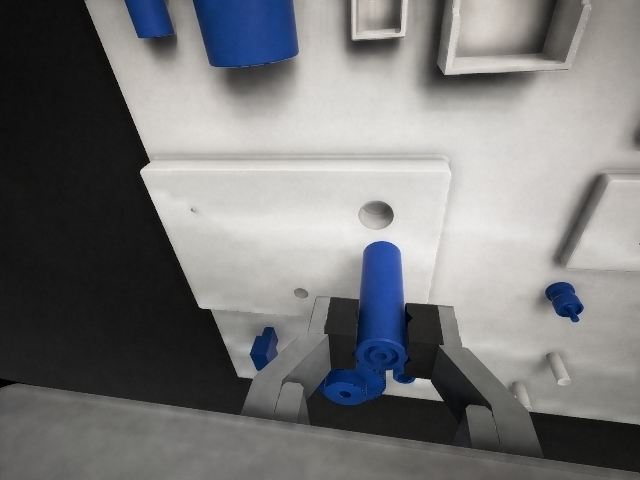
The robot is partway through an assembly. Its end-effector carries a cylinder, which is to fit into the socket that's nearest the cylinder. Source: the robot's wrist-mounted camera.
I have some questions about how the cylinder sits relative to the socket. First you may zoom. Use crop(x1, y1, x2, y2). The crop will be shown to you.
crop(240, 170, 510, 440)
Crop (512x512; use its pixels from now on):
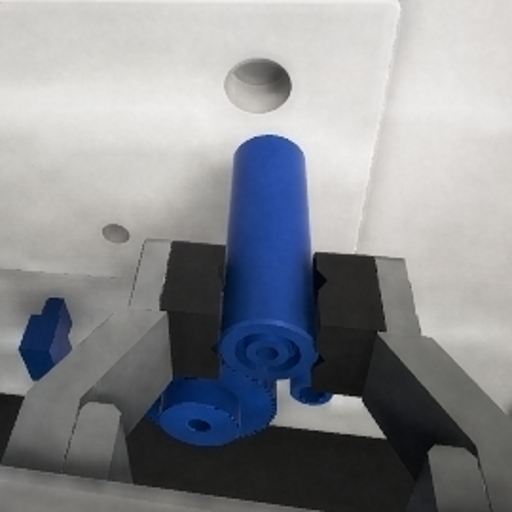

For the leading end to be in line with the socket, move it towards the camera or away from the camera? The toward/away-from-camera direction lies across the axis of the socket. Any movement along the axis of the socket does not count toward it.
towards

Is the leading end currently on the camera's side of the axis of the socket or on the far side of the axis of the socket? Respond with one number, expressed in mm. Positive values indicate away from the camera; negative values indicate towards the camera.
2.7

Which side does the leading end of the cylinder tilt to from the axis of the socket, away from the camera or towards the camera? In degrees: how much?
1.3° away

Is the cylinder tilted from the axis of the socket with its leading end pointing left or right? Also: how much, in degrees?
0.3° left

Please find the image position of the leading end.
(268, 162)

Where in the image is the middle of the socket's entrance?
(257, 87)

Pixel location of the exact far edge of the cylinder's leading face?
(267, 189)

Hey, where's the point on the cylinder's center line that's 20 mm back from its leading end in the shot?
(268, 225)

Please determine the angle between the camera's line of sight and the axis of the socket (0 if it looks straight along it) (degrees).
33.3

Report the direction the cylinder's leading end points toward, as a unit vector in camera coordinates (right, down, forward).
[0.16, -0.59, 0.79]

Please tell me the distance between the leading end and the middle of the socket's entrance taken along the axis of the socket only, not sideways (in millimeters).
26.4

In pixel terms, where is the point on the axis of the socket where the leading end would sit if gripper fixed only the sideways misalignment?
(254, 152)

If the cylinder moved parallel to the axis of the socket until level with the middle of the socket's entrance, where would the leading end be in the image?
(270, 96)
